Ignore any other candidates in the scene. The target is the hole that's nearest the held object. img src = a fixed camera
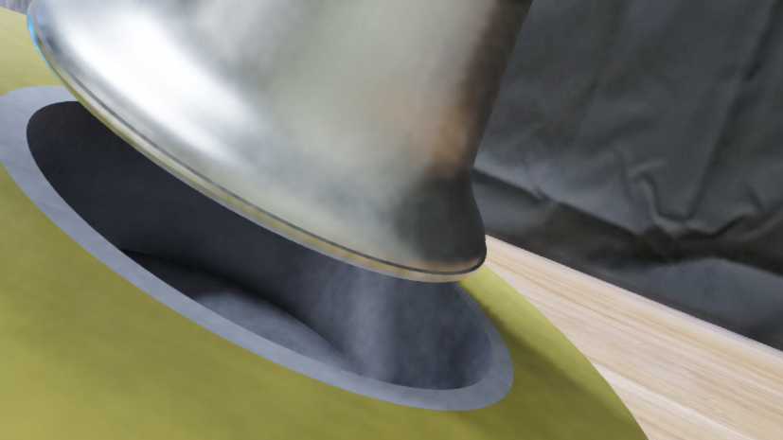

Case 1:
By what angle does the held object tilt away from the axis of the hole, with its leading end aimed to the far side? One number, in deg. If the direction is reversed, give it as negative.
5
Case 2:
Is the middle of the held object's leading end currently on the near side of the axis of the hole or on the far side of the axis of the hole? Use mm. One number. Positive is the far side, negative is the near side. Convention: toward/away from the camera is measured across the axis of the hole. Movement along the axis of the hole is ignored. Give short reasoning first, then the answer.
Leading end at (288, 138), hole at (294, 234)
Gap along the axis ≈ 13.6 mm
Pushed straight in, it lands at (250, 205)
Its miss has a component of 4.4 px to the far side
Scale that way ≈ 1.73 px/mm
Offset = 4.4 / 1.73 = 2.5 mm
Answer: 2.5
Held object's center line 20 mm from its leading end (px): (348, 34)
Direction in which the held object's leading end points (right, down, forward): [-0.56, 0.78, 0.29]
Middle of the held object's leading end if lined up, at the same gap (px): (333, 168)
